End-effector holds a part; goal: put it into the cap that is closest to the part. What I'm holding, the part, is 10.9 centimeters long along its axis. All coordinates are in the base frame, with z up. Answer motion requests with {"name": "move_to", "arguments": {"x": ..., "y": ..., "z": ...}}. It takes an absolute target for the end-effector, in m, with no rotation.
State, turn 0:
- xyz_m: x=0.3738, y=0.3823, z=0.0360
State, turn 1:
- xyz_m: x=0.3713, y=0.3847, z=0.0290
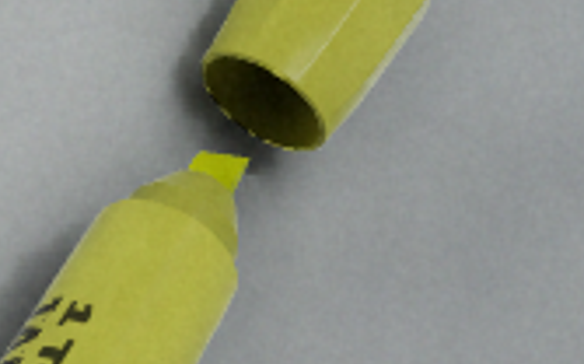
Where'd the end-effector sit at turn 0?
x=0.3738, y=0.3823, z=0.0360
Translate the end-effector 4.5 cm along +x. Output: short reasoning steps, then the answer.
Now at x=0.3713, y=0.3847, z=0.0290
Move by x=0.0450, y=0.0000, z=0.0000
x: 0.3713 + 0.0450 = 0.4163
y: 0.3847 + 0.0000 = 0.3847
z: 0.0290 + 0.0000 = 0.0290
So: {"name": "move_to", "arguments": {"x": 0.4163, "y": 0.3847, "z": 0.0290}}
